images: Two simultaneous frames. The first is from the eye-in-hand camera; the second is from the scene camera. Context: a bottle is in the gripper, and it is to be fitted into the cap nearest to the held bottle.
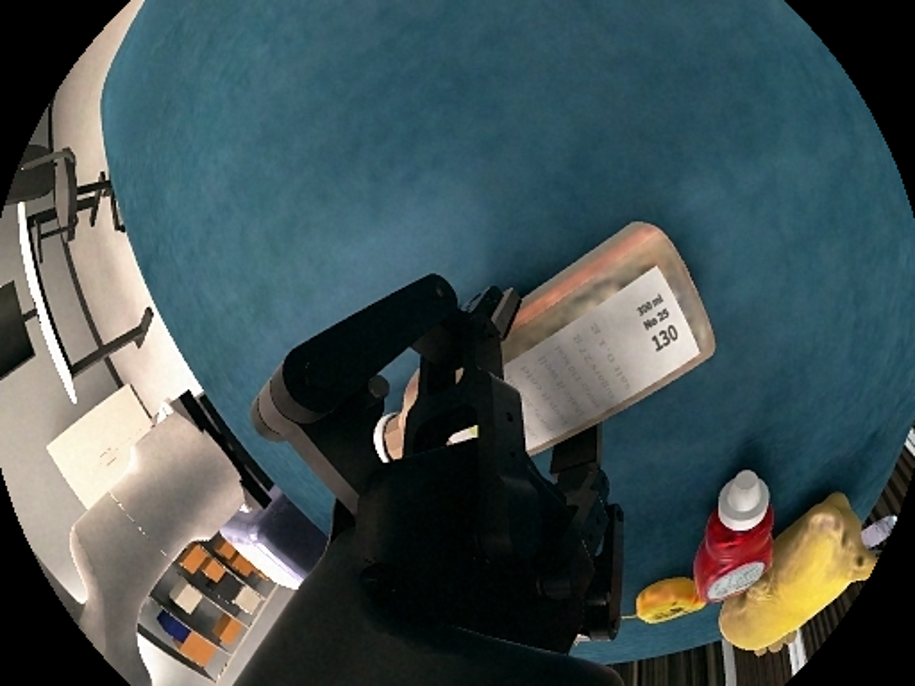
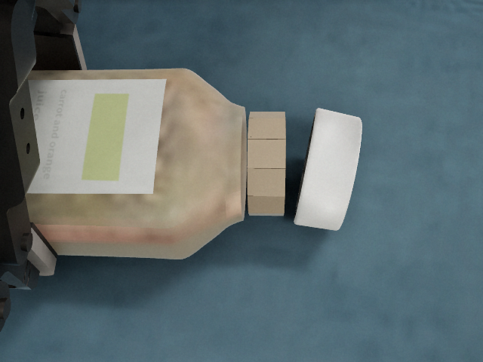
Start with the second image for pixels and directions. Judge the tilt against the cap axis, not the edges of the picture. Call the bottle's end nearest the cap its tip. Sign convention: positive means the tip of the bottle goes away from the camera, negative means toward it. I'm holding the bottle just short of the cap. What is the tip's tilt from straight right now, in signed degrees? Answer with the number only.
3
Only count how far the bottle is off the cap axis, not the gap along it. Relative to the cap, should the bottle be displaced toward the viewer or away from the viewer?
Away from the viewer
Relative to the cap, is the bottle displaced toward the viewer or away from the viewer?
Toward the viewer
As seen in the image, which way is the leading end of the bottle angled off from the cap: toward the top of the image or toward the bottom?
top
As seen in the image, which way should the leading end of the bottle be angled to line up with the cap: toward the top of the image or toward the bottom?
bottom
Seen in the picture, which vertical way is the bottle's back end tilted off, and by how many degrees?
Down, 10°
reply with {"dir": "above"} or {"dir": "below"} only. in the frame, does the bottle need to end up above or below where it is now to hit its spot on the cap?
{"dir": "above"}
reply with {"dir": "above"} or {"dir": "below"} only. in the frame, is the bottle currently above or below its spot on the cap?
{"dir": "below"}
